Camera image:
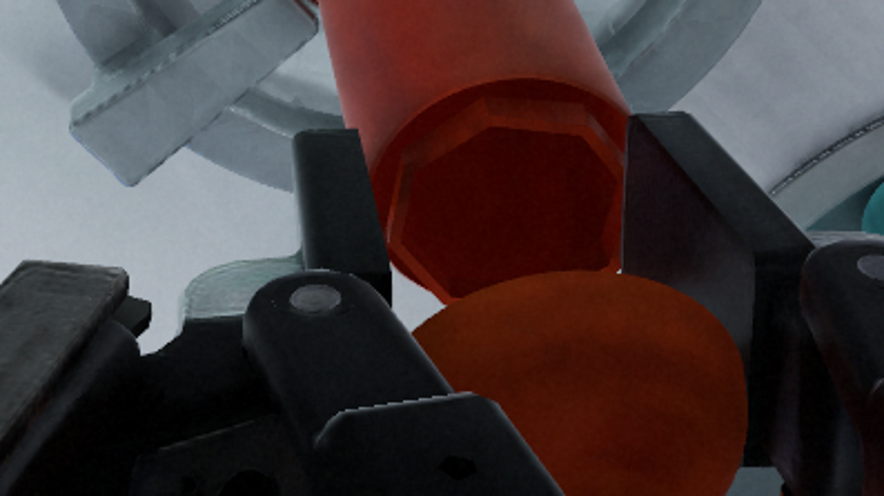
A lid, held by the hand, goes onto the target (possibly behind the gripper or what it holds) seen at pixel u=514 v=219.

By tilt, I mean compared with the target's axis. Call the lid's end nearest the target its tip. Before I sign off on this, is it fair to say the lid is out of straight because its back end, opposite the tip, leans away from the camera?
Yes
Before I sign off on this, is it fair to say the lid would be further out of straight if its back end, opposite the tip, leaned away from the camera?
Yes
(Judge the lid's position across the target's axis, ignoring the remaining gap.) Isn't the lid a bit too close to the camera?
Yes
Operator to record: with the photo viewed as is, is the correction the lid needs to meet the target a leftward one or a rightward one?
Rightward
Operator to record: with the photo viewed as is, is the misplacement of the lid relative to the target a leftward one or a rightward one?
Leftward
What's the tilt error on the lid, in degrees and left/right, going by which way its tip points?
2° left
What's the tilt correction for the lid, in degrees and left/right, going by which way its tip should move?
2° right
